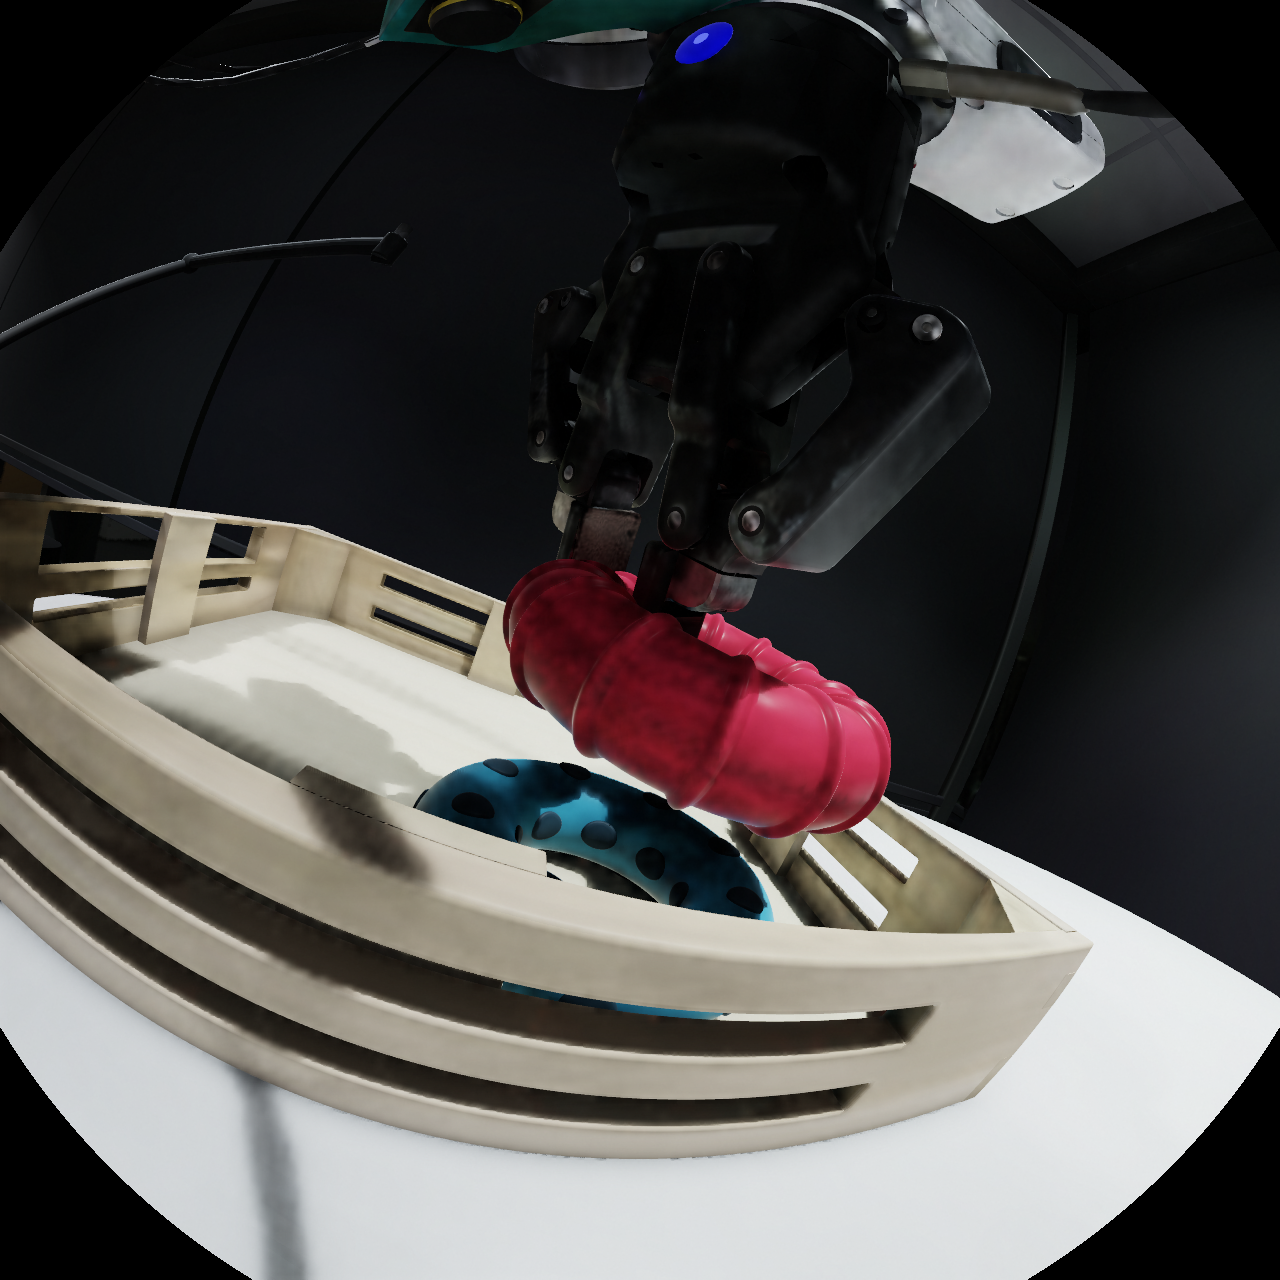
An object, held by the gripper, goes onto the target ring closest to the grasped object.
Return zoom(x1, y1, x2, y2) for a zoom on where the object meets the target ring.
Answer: zoom(390, 520, 970, 1100)
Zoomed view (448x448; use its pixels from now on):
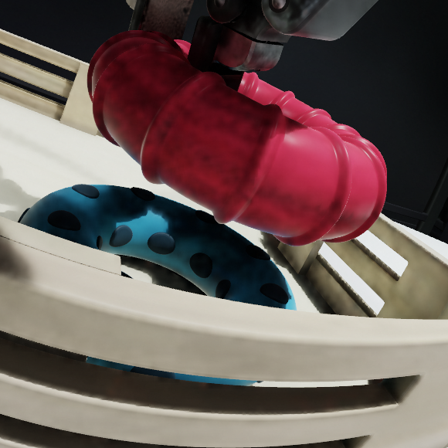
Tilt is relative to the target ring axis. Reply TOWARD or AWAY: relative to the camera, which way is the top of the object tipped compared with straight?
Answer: TOWARD
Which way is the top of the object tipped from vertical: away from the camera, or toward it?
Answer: toward
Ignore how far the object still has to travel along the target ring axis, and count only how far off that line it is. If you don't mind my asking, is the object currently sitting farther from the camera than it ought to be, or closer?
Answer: farther
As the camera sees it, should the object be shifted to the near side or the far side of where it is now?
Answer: the near side
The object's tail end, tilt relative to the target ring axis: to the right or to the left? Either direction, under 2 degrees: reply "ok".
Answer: right
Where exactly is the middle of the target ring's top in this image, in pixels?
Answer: (175, 239)
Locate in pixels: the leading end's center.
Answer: (220, 166)
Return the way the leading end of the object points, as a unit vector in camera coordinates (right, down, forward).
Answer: [-0.43, 0.89, 0.17]
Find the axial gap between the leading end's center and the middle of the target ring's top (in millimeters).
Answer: 27
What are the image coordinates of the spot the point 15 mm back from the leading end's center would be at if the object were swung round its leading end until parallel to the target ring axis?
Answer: (239, 122)
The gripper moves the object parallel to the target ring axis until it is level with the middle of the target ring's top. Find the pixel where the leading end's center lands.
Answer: (187, 239)
